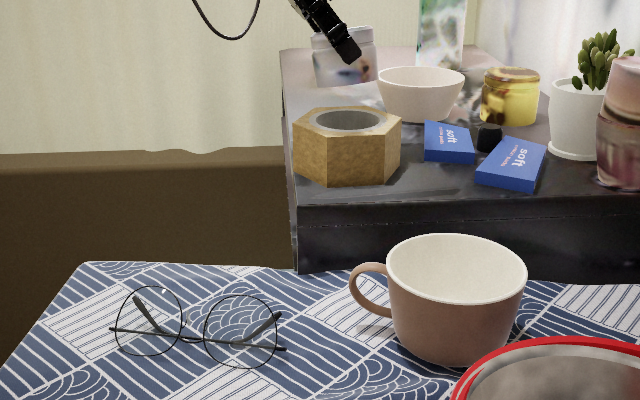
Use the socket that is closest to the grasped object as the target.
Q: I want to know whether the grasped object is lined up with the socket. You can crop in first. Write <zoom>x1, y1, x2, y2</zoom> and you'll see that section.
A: <zoom>260, 30, 390, 160</zoom>
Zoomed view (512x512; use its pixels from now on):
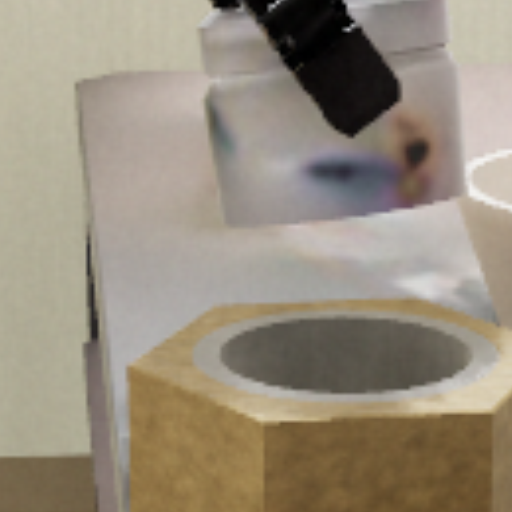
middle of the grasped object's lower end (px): (345, 207)
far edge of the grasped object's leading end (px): (348, 196)
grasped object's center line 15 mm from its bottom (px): (337, 144)
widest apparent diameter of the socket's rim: 253 px
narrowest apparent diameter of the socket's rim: 77 px
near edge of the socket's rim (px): (344, 393)
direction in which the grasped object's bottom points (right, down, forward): [0.13, 0.96, 0.25]
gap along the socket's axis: 0.0366 m
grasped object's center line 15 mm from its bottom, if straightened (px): (346, 145)
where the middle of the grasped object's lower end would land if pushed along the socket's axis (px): (343, 352)
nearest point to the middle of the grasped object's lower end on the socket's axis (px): (347, 208)
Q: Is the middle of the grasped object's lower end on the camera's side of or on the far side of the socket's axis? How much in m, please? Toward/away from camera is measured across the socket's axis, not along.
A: Can't tell exactly from this view: probably between 0.0010 m to the camera's side and 0.0130 m to the far side. A closer look or another angle would help.
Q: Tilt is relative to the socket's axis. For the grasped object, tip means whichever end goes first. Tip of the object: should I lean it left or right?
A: Left.
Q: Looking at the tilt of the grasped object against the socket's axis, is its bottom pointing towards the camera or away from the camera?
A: towards
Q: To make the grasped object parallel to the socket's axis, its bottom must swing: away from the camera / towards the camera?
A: away
